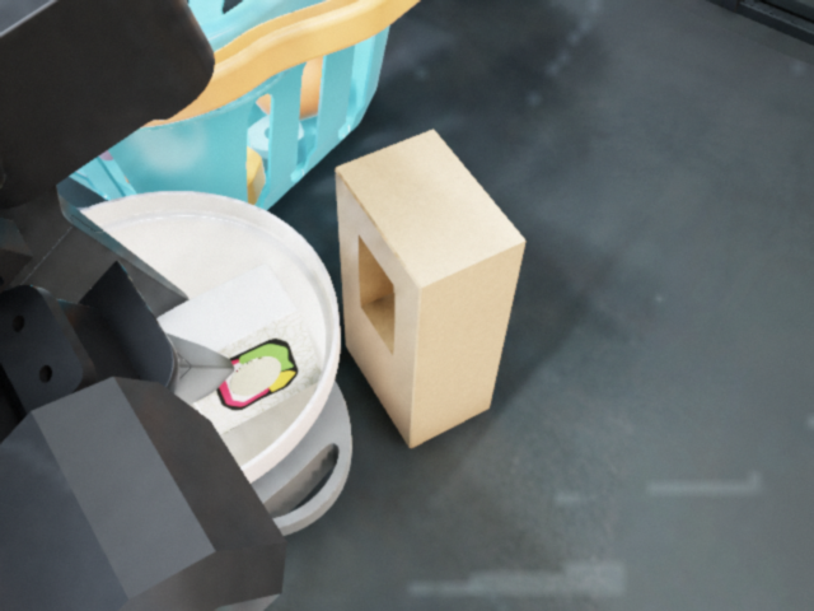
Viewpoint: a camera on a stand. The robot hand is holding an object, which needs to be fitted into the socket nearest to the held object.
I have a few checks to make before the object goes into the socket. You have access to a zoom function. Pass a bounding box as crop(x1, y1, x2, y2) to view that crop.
crop(200, 160, 470, 430)
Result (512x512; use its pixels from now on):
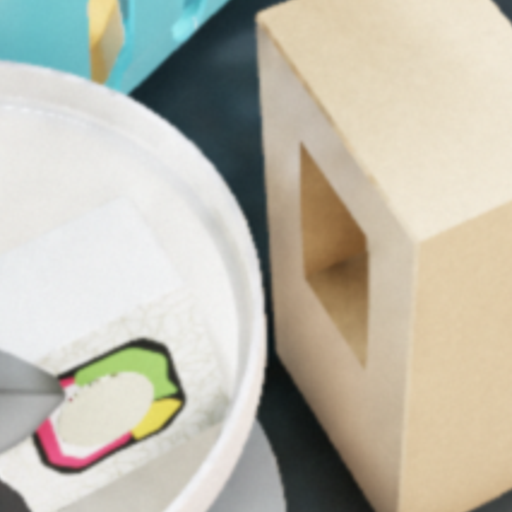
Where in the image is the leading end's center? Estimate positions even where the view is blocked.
x=184, y=305
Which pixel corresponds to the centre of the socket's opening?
x=334, y=260
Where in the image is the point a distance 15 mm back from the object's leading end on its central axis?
x=99, y=350
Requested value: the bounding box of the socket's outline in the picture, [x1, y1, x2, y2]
[298, 137, 370, 374]
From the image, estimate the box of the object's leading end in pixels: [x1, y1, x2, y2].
[130, 190, 235, 413]
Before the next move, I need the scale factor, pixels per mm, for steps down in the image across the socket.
6.2
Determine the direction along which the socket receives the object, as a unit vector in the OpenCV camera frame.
[0.87, -0.40, 0.30]
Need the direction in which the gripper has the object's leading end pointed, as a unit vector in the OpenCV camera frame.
[0.86, -0.46, 0.22]
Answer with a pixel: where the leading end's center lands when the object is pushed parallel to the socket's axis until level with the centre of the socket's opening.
x=322, y=244
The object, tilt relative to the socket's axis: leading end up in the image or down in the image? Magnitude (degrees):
4° up
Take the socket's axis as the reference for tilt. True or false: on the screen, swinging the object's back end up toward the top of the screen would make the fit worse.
False
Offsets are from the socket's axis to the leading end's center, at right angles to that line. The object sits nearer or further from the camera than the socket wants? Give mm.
Further, 2.2 mm.
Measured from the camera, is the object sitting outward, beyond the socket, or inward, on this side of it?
Outward
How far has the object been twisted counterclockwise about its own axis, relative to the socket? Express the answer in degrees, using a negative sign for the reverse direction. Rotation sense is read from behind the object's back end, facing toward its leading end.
6
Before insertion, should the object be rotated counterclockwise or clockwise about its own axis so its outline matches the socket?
clockwise
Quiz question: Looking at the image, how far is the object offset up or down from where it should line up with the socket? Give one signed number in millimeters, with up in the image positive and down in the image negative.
+3.1 mm
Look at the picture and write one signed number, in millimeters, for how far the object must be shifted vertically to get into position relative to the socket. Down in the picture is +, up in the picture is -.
+3.1 mm
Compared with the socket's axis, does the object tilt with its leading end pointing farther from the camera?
no
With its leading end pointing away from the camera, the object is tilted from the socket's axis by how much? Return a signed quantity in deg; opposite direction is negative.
-5
